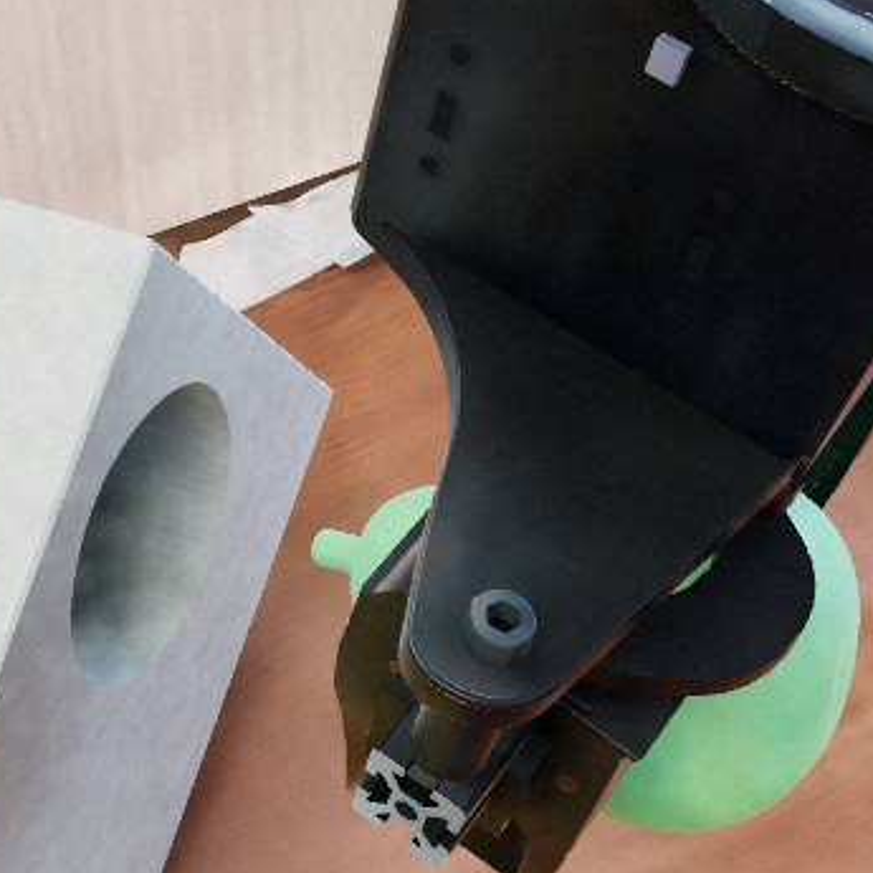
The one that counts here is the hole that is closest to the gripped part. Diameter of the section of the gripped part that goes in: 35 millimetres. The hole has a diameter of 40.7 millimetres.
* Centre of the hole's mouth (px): (155,536)
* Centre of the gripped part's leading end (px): (316,545)
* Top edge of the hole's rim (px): (208,385)
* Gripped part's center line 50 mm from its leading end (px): (740,656)
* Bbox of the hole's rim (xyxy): [71, 382, 231, 687]
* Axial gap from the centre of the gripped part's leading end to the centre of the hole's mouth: 22.8 mm
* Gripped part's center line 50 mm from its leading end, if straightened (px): (736,687)
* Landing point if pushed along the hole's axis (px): (150,488)
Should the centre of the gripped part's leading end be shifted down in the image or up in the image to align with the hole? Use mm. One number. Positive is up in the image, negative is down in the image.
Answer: -5.5
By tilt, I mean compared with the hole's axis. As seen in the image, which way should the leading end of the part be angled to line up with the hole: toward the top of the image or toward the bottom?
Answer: top
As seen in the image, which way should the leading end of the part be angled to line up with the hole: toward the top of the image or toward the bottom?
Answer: top
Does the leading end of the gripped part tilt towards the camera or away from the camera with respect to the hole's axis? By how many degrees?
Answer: Away, 4.8°
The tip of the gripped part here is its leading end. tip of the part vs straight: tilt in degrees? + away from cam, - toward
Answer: +4.8°
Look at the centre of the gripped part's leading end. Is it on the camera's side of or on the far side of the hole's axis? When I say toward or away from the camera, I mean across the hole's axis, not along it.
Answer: Camera's side
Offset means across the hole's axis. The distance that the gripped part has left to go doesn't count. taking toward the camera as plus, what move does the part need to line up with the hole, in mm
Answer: -6.7 mm
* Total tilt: 6.1°
